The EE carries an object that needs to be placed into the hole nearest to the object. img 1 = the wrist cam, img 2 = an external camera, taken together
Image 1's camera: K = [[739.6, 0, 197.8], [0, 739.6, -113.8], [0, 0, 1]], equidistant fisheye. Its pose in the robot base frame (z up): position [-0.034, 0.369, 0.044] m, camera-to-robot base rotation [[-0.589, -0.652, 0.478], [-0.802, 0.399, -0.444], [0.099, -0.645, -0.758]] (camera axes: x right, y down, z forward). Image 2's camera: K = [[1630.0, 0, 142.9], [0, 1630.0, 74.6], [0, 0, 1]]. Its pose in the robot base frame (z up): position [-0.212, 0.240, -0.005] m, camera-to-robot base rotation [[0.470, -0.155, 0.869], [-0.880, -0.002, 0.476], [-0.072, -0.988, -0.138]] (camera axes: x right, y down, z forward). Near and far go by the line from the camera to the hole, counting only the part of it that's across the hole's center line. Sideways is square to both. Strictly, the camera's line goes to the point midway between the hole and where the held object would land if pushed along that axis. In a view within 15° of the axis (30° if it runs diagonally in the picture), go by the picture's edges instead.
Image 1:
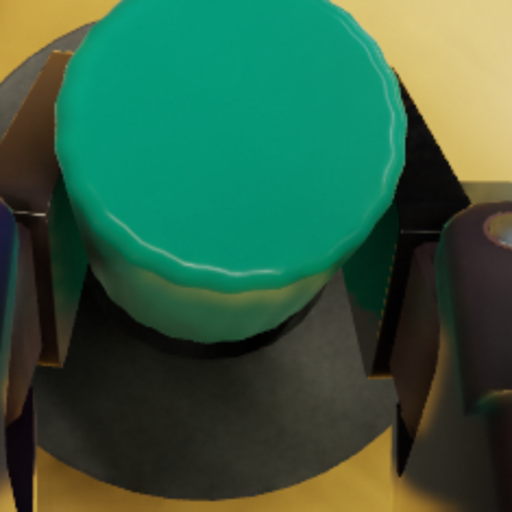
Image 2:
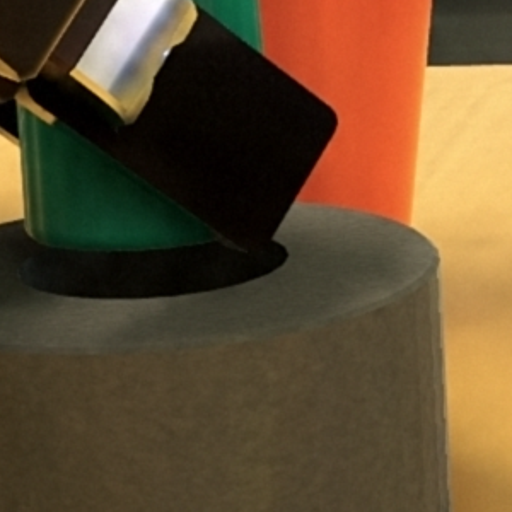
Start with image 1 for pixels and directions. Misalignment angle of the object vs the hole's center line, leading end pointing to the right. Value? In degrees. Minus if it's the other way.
3
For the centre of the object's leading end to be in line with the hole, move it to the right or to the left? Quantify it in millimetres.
0 mm
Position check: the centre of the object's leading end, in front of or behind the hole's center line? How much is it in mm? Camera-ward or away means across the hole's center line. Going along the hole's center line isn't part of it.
0 mm
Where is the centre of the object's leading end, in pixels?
(210, 221)
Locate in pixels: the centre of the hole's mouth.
(207, 231)
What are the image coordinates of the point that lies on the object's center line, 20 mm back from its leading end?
(220, 174)
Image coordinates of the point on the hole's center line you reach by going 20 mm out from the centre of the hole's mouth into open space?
(226, 192)
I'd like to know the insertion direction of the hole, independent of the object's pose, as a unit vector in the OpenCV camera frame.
[-0.10, 0.65, 0.76]
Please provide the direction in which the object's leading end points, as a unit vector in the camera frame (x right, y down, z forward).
[-0.04, 0.66, 0.75]
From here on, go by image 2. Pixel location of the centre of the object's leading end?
(152, 228)
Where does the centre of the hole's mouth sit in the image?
(152, 261)
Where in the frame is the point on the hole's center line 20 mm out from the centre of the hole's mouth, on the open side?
(142, 117)
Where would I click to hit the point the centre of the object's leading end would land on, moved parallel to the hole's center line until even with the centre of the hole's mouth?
(154, 260)
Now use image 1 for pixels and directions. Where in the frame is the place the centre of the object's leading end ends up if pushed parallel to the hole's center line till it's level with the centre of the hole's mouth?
(206, 228)
